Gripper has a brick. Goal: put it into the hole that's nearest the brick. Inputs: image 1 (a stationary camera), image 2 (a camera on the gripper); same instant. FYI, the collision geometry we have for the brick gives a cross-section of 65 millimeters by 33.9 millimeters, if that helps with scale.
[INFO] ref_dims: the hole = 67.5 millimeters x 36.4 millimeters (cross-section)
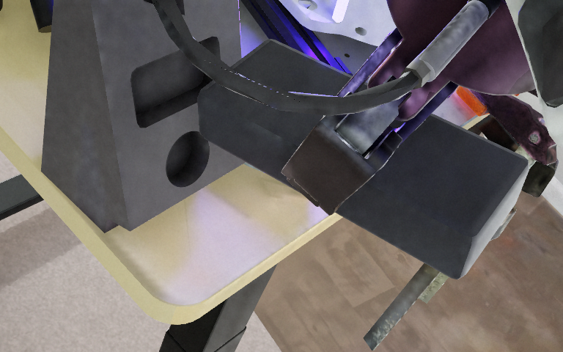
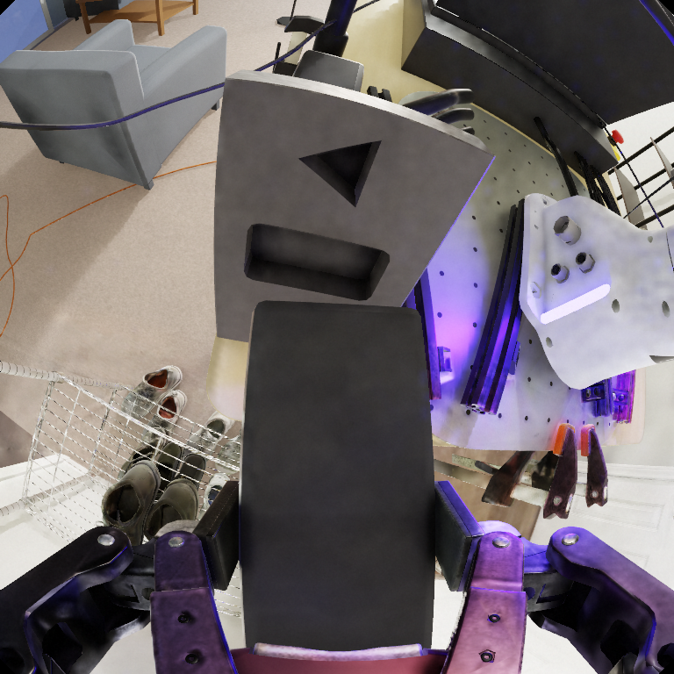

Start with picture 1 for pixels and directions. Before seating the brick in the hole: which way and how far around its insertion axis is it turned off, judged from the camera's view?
counterclockwise 9°
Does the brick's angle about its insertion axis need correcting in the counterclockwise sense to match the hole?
No.
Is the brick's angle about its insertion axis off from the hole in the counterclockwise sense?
Yes.
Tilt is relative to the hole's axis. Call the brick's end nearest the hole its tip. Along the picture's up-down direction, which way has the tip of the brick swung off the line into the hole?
Upward
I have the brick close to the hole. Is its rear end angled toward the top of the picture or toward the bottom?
Bottom
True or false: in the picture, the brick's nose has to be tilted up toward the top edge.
False
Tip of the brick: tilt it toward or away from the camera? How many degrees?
Away, 10°
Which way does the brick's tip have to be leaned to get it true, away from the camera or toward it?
Away
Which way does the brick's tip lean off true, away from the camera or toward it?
Toward
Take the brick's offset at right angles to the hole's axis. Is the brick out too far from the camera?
Yes
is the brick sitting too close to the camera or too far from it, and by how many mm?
too far from the camera, 7 mm
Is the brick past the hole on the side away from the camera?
Yes
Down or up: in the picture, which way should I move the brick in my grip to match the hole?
down
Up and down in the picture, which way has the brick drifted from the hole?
Up
